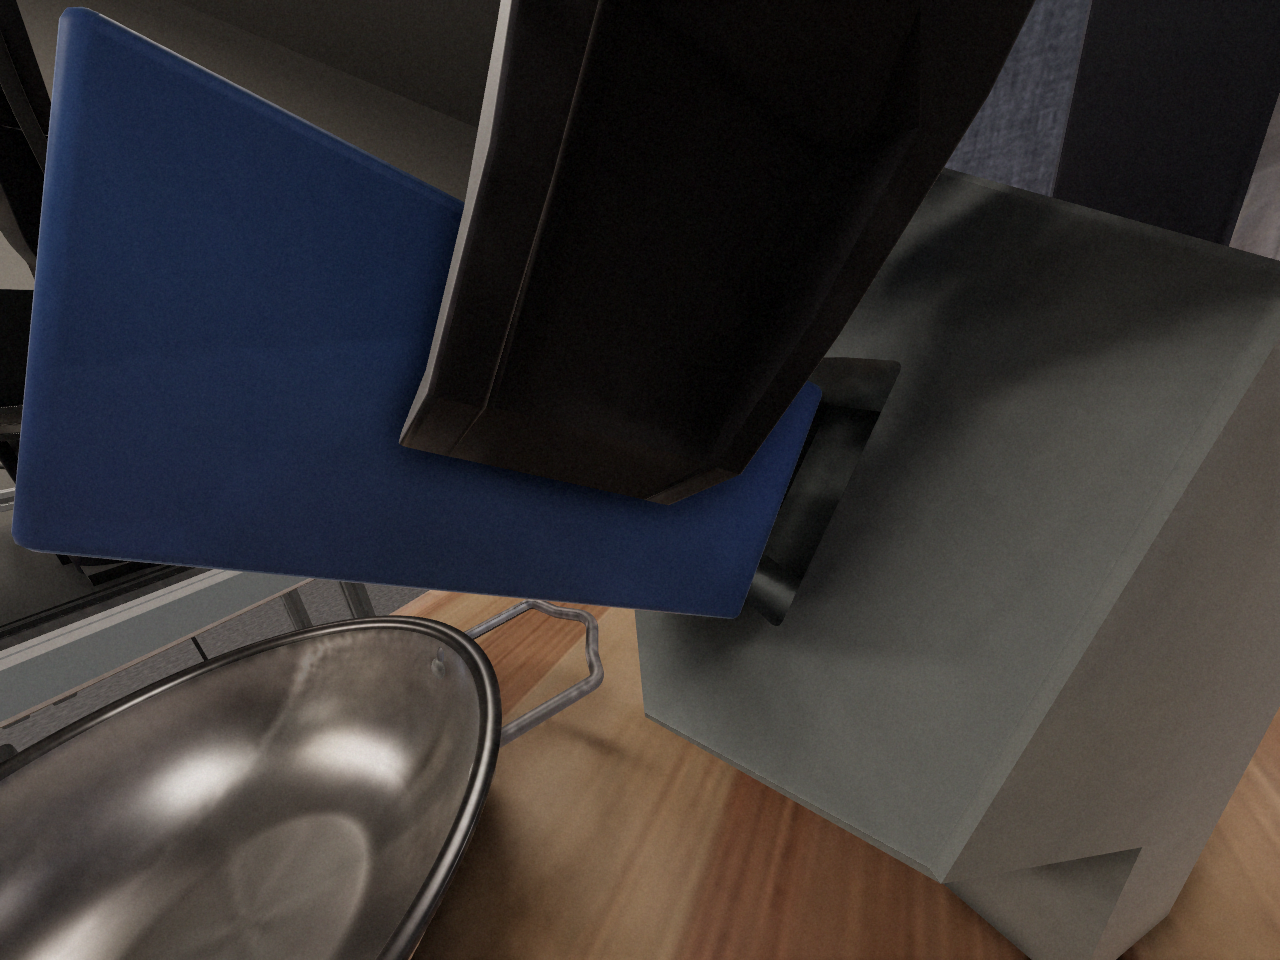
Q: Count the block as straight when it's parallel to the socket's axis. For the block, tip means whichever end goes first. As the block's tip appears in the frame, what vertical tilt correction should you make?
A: Tip tilted down
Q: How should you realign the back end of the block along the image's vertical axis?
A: Tilt it up
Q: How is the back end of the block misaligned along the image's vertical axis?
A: Tilted down
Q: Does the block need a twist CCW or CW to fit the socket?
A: It needs a 2° twist CW.
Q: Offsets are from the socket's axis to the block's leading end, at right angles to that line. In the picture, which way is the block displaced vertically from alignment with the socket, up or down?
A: Down
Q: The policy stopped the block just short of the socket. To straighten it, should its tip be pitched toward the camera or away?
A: Its tip should be pitched toward the camera.
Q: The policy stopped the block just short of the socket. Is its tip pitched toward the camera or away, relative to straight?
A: Its tip is pitched away from the camera.
